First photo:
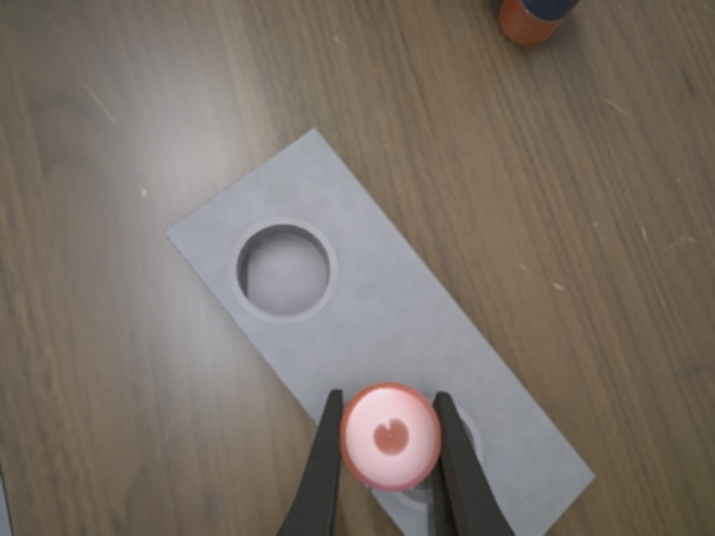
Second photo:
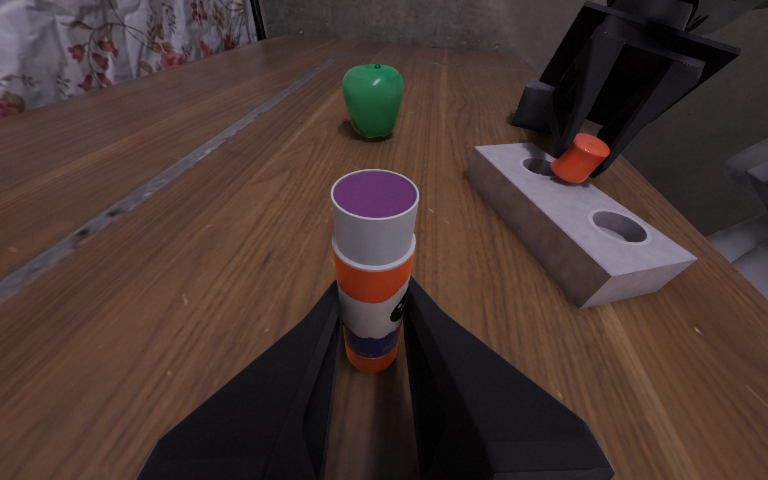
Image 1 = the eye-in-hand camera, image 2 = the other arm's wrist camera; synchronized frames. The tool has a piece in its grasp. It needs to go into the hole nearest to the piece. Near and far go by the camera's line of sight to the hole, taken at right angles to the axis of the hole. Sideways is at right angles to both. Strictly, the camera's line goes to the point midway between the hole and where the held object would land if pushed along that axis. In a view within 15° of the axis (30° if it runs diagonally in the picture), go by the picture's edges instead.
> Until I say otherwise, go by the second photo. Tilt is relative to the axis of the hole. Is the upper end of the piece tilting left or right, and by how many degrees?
Right, 11 degrees

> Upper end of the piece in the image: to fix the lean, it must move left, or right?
left

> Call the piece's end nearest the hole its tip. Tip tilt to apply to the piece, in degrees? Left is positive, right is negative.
-11°

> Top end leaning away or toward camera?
toward

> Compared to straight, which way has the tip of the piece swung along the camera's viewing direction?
Away from the camera

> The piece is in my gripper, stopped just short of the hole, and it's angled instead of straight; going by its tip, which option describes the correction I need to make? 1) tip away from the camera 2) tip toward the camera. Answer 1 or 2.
2

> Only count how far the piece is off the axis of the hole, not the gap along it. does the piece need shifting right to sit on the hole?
no

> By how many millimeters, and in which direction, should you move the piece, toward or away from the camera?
6.5 mm away from the camera

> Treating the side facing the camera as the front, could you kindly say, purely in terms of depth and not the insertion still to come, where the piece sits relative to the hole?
In front of it
